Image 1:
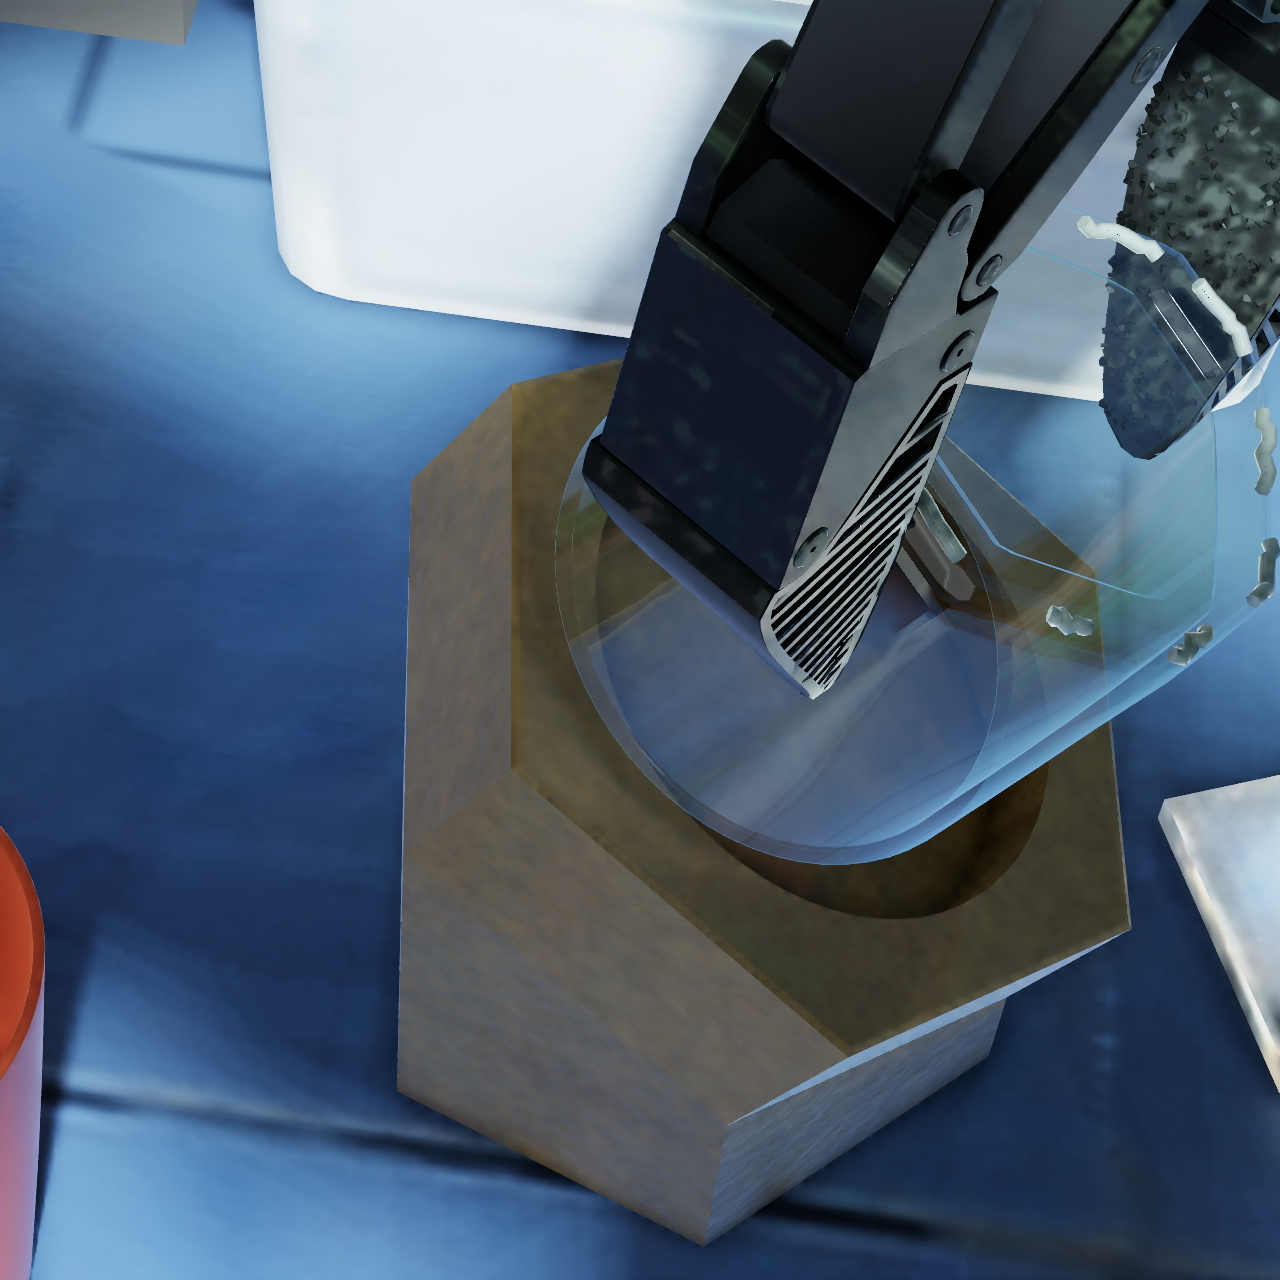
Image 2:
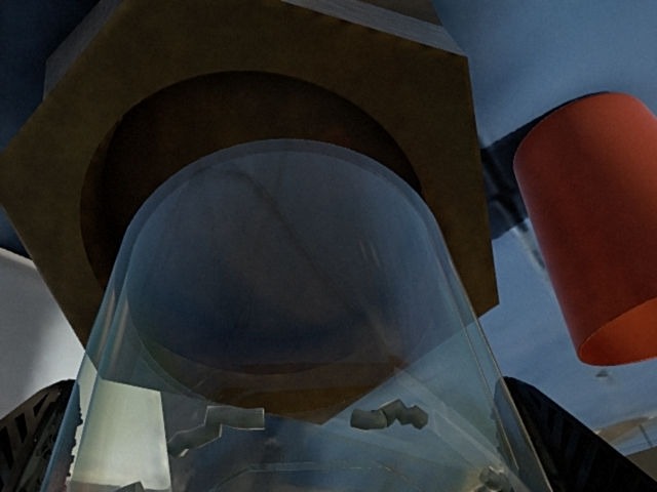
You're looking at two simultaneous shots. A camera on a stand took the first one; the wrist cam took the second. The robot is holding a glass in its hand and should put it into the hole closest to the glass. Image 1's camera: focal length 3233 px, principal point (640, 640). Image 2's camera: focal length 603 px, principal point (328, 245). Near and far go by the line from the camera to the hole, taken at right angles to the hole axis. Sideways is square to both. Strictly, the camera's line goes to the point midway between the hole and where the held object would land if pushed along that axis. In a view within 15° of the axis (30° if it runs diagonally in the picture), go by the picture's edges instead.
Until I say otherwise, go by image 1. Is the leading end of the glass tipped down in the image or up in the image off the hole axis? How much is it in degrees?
Up, 2°

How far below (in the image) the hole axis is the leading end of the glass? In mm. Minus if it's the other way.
-9.1

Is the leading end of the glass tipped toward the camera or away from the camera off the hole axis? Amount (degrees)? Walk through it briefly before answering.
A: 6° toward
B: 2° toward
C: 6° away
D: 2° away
If it were straight, the glass would be seen about 45° from end-on
It's seen about 39° from end-on
Its tail end leans 45 - 39 = 6° toward the camera, so its leading end points away from the camera
Final answer: C

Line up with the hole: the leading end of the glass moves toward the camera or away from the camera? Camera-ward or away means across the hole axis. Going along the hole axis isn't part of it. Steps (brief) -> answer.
Image 1: leading end at (790, 609), hole at (830, 660)
Image 2: leading end at (286, 297), hole at (255, 244)
Let g be the gap along the axis, d the offset away from image 1's camera, and s the offset downward in image 1
s ≈ -9.1 mm
In image 1 it looks -0.4 mm out along the axis: 0.7 g + 0.71 d + 0.01 s = -0.4
In image 2 it looks 9.2 mm across the axis (right is positive): -0.98 d - 0.2 s = 9.2
Solving: g = 7.2 mm, d = -7.5 mm
Final answer: Away
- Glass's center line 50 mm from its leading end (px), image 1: (996, 470)
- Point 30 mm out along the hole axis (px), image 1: (957, 568)
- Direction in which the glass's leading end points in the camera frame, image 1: [-0.48, 0.34, 0.81]
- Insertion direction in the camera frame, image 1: [-0.53, 0.42, 0.74]
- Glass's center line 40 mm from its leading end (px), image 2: (295, 431)
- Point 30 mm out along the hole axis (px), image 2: (237, 327)
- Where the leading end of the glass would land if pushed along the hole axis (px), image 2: (288, 279)
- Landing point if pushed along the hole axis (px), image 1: (761, 631)
